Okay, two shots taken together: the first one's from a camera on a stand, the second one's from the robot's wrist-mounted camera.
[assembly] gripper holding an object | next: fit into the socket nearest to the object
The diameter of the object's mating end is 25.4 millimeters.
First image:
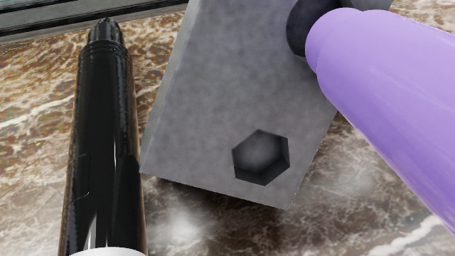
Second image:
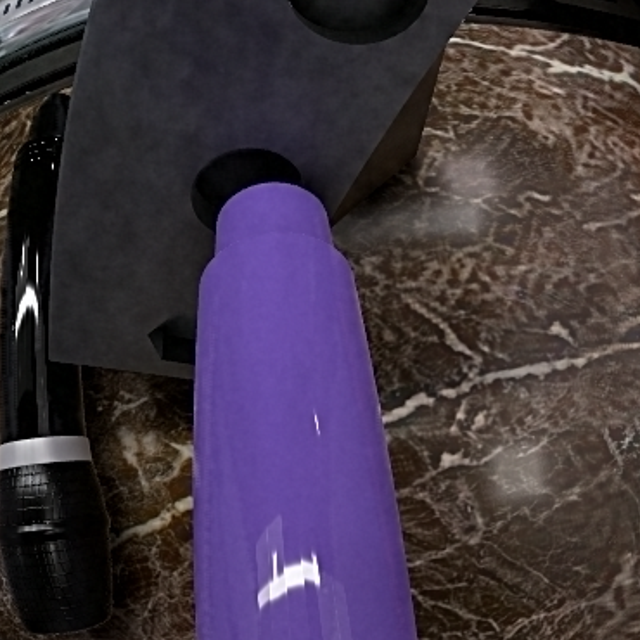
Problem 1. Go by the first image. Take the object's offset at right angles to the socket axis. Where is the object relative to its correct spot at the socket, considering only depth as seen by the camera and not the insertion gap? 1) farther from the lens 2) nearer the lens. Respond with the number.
1

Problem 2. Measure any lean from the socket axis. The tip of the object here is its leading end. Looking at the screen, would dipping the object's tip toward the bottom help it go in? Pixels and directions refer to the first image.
Yes

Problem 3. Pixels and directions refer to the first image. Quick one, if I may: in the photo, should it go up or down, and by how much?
Up, 2.7 mm

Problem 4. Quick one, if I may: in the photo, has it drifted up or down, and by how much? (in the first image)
Down, 2.7 mm

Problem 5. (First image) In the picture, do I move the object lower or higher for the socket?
Move it higher in the picture.
